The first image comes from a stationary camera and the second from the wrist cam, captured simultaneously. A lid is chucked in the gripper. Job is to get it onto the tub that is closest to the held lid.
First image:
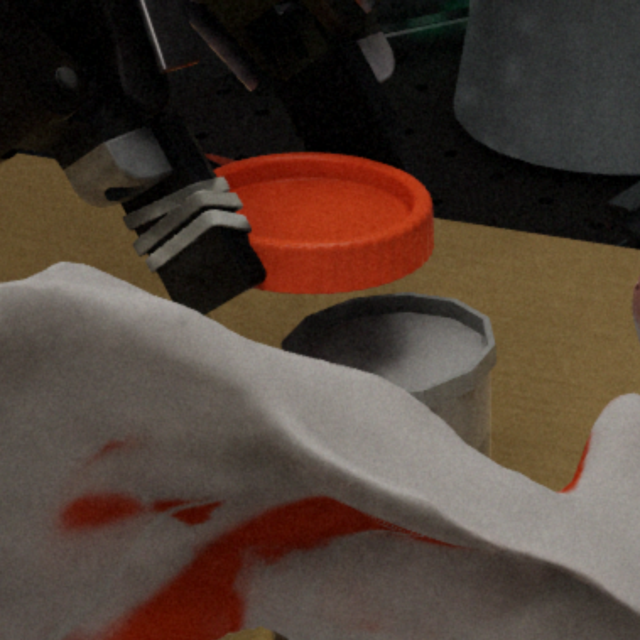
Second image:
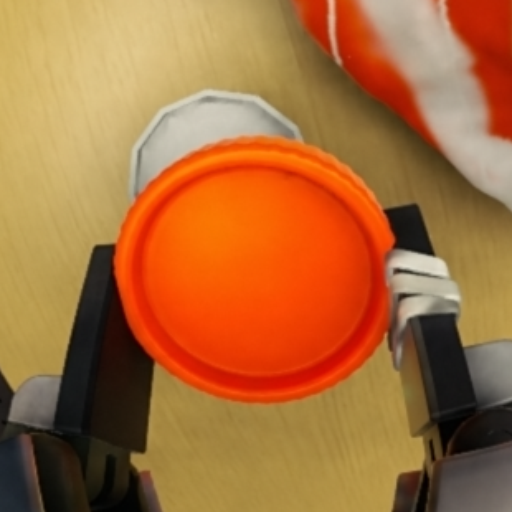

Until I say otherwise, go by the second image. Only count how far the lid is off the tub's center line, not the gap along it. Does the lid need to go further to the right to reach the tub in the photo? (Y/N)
N
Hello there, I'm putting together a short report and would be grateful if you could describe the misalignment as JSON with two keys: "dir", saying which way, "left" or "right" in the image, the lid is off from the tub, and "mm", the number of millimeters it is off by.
{"dir": "right", "mm": 10.1}
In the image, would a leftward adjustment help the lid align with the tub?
Yes
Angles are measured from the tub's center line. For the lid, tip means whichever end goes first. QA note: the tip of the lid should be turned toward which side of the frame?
Left
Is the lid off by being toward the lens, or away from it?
Away from the lens, 10.1 mm.
